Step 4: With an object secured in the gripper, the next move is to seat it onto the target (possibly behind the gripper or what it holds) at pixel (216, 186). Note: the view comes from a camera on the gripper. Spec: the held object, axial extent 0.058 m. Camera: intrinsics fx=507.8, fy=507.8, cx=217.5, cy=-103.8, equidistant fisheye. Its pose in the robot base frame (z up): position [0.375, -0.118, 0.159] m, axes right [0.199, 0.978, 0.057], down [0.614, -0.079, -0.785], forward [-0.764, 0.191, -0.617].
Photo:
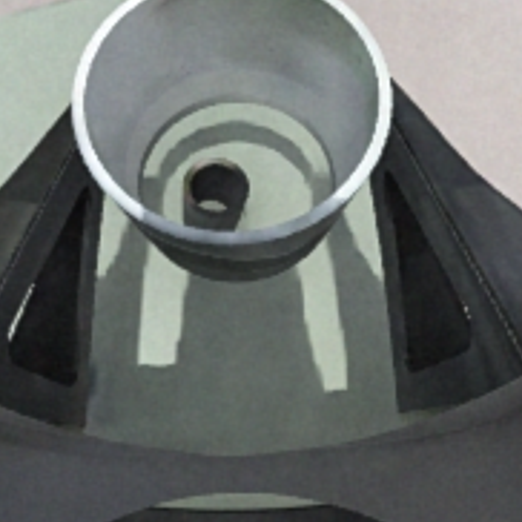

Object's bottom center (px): (236, 184)
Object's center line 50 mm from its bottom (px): (231, 106)
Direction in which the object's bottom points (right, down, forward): [0.05, 0.76, 0.65]
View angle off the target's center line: 19°
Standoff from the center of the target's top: 3.3 mm
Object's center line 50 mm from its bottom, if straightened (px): (260, 95)
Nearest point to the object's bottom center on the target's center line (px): (216, 182)
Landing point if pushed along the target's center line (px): (235, 188)

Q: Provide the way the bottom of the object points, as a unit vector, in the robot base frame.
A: [-0.02, 0.11, -0.99]

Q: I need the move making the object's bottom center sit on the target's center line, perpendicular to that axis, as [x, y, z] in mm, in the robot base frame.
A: [-1.7, -5.0, 0.0]

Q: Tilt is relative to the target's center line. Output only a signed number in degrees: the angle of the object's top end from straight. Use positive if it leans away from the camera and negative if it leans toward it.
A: -4

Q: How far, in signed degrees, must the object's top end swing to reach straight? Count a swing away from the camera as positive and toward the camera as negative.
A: +4°

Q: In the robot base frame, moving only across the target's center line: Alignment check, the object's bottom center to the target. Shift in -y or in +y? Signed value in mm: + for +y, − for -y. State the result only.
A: -5.0

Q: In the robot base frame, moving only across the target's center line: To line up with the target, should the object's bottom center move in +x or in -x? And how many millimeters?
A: -x, 1.7 mm

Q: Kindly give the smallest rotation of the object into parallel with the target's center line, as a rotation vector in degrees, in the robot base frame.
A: [-6, -1, 0]

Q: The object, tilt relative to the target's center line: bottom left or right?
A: Right

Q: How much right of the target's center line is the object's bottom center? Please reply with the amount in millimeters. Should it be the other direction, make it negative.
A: 5.2

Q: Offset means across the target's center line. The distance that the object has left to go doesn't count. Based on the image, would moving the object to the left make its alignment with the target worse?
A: No
